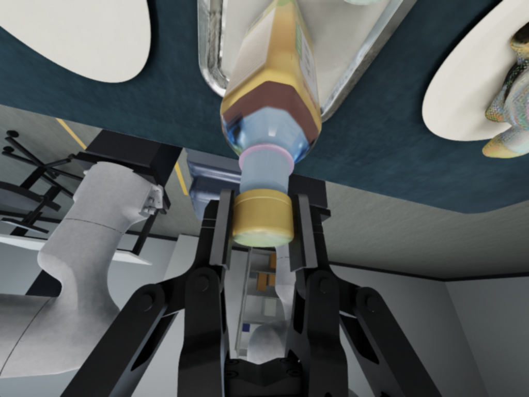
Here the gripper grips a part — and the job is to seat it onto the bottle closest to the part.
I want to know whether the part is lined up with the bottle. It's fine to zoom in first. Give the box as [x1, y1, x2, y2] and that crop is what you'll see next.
[210, 160, 310, 260]
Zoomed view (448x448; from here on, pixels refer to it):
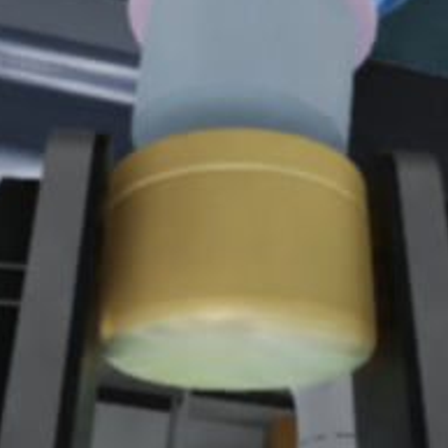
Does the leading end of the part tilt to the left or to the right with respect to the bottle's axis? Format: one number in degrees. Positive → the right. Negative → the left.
-6
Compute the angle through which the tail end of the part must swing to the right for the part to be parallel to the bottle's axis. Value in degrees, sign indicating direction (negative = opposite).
-6
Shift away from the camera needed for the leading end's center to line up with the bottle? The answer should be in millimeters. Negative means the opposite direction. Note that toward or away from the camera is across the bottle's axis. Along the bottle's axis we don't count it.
-3.4
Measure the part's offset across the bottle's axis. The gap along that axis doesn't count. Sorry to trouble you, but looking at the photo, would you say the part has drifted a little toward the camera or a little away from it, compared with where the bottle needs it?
away
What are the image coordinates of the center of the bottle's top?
[238, 148]
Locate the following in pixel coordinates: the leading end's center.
[236, 193]
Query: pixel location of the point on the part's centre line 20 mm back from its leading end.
[235, 350]
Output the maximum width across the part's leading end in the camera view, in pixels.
257 px
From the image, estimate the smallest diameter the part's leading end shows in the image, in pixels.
119 px
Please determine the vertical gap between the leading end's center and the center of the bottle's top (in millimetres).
4.6 mm
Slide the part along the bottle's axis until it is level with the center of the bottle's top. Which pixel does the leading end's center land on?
[240, 162]
